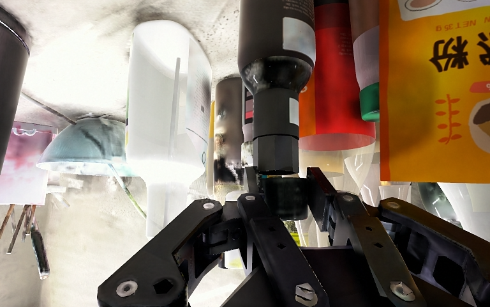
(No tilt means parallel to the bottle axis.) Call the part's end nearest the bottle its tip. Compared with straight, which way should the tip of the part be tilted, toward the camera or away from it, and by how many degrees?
Away from the camera, 4°
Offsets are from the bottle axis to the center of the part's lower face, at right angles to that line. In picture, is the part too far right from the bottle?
Yes
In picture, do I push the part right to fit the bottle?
No
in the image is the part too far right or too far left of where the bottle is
too far right
